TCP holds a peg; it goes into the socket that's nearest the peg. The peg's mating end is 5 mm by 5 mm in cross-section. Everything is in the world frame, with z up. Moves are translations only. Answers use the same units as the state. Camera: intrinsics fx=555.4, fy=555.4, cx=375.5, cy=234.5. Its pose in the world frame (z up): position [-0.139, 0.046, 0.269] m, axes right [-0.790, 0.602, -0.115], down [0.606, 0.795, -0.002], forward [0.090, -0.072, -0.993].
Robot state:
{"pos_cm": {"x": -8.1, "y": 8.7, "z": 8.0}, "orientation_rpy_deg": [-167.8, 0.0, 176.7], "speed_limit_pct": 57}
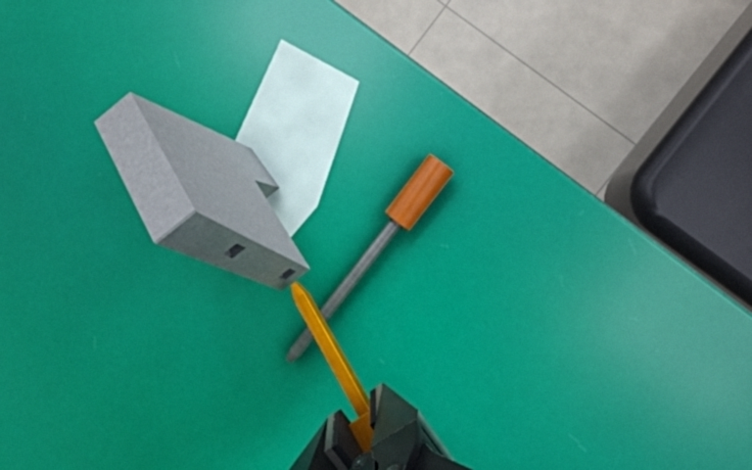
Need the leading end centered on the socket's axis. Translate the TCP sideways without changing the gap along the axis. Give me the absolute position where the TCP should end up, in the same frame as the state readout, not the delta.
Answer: {"x": -8.1, "y": 8.7, "z": 8.0}
